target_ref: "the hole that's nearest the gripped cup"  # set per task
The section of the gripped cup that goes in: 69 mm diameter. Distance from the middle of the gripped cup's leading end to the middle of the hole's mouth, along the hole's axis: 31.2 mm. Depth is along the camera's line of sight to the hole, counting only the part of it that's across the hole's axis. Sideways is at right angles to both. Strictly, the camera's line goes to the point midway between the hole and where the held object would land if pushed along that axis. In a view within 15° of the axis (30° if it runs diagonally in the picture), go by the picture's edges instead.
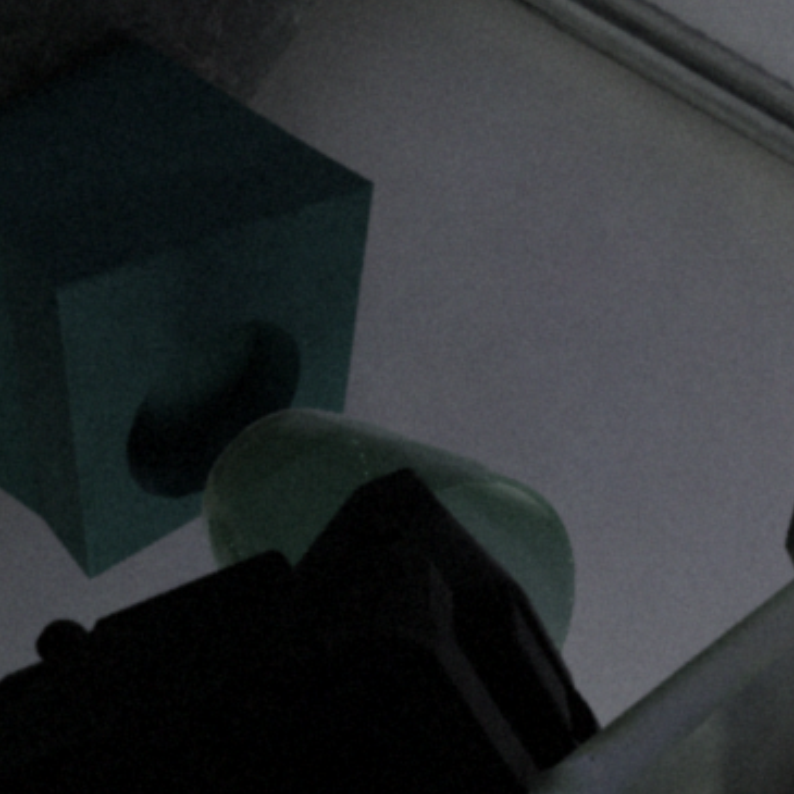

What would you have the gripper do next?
Swing the gripped cup's back end 25.8° farther from the camera, pivoting on its leading end. Shift the gripped cup 4.7 mm up in the image and 16.1 mm closer to the camera. Then push it straight in.
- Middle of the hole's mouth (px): (220, 411)
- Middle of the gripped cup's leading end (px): (287, 492)
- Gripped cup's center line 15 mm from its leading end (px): (306, 511)
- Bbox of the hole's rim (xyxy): [127, 320, 300, 497]
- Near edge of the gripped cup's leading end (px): (229, 440)
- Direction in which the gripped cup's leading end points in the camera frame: [-0.53, -0.19, 0.83]
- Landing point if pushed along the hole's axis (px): (230, 439)
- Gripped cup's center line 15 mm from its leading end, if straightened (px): (316, 520)
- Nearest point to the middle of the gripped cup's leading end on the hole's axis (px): (278, 464)
